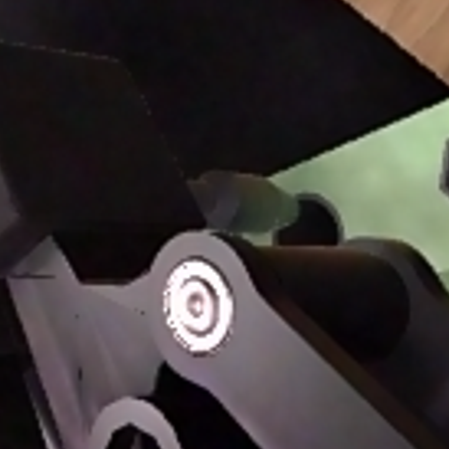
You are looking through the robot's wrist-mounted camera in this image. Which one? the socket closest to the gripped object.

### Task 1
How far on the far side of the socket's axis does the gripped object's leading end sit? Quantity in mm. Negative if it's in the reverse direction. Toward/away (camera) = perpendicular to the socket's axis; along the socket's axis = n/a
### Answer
-2.1

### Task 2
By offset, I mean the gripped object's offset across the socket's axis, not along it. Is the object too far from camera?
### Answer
No

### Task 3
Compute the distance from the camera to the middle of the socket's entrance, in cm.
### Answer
13.0 cm

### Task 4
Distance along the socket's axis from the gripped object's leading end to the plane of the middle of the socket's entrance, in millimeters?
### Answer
6.0 mm

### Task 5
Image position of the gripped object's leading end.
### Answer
(288, 209)

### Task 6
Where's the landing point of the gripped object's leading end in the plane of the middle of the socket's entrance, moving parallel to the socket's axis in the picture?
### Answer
(324, 214)

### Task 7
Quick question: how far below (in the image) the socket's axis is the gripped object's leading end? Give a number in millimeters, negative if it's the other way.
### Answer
-2.7

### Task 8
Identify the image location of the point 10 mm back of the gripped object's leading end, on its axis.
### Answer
(226, 201)

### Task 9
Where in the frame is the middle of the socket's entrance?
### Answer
(307, 237)
